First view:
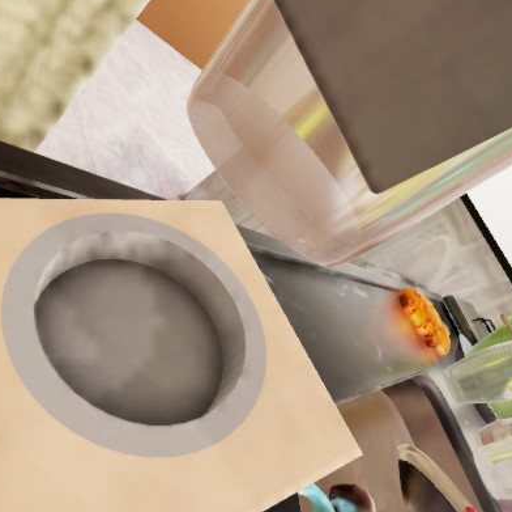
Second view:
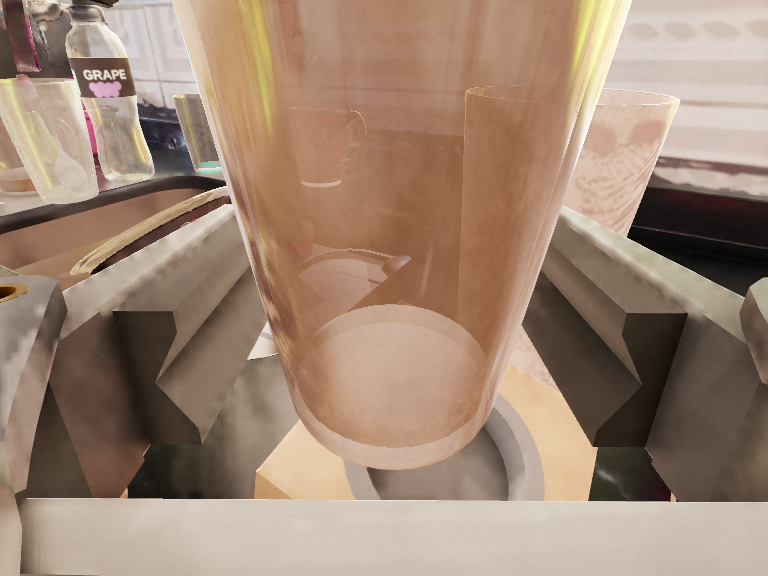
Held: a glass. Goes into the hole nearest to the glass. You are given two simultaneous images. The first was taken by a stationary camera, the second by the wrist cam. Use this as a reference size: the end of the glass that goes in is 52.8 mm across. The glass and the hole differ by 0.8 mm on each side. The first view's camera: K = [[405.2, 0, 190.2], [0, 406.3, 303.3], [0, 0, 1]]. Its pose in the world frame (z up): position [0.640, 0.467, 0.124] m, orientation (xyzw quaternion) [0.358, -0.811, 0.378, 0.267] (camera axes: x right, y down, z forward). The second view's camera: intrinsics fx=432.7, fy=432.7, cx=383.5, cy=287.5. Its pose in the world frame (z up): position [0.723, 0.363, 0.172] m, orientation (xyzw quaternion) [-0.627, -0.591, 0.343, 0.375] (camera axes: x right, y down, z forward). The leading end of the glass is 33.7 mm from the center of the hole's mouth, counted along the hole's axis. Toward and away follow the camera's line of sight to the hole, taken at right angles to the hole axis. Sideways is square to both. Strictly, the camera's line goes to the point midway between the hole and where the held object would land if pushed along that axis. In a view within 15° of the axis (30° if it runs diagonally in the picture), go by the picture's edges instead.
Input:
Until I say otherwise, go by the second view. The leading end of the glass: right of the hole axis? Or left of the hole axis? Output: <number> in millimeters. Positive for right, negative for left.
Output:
-22.7
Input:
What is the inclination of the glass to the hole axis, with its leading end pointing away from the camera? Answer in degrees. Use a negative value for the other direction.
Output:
-0.7
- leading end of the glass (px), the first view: (268, 179)
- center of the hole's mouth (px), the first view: (150, 315)
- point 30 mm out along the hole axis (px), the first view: (203, 237)
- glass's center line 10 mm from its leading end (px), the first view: (303, 147)
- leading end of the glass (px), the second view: (392, 382)
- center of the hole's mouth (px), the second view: (445, 449)
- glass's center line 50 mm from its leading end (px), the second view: (395, 206)
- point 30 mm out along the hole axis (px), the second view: (481, 403)
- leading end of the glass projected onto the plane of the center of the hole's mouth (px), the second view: (366, 439)
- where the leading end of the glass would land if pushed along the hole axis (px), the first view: (204, 267)
